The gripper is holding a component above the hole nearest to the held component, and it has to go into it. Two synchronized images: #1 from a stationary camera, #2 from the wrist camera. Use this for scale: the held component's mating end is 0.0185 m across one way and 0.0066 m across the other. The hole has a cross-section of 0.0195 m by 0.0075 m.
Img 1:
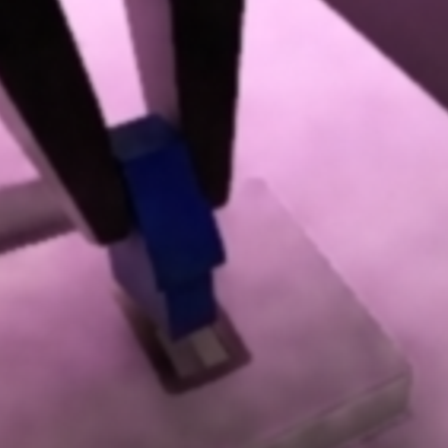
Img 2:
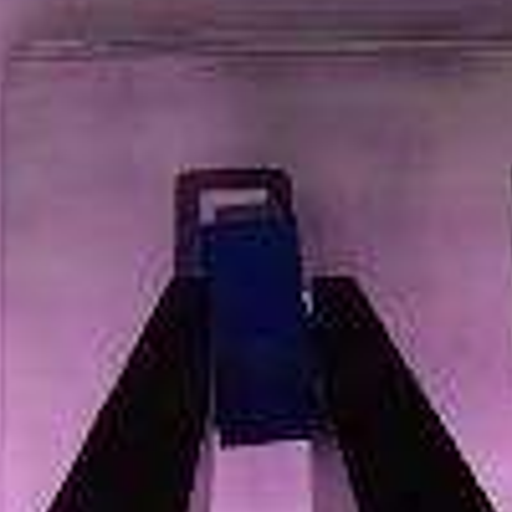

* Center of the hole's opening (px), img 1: (179, 321)
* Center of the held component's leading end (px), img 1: (163, 299)
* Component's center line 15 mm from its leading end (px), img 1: (150, 207)
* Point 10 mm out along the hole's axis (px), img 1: (177, 269)
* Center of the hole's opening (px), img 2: (235, 284)
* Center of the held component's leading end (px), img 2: (256, 290)
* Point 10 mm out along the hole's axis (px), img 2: (233, 301)
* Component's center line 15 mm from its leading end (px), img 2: (260, 345)
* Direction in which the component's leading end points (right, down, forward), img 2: [-0.01, -0.08, 1.00]
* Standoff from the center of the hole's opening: 5.7 mm
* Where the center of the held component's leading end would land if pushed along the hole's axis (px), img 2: (255, 280)
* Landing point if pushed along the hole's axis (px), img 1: (165, 328)

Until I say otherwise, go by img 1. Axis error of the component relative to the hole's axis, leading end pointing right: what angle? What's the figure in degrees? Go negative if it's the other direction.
5

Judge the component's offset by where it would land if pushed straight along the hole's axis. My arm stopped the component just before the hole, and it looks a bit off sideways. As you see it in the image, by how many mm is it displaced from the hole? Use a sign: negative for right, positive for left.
+2.0 mm

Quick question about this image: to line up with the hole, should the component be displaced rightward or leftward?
It should be displaced rightward.

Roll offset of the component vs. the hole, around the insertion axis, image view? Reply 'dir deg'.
ccw 6

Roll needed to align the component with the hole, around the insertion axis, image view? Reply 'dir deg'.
cw 6

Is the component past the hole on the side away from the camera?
No

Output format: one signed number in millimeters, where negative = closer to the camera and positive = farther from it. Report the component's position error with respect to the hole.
-1.1

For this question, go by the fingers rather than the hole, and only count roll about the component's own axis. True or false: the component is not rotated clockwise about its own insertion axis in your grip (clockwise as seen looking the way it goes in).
True

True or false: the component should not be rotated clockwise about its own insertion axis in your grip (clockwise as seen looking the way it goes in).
False

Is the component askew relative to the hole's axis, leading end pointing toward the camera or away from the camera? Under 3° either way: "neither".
Toward
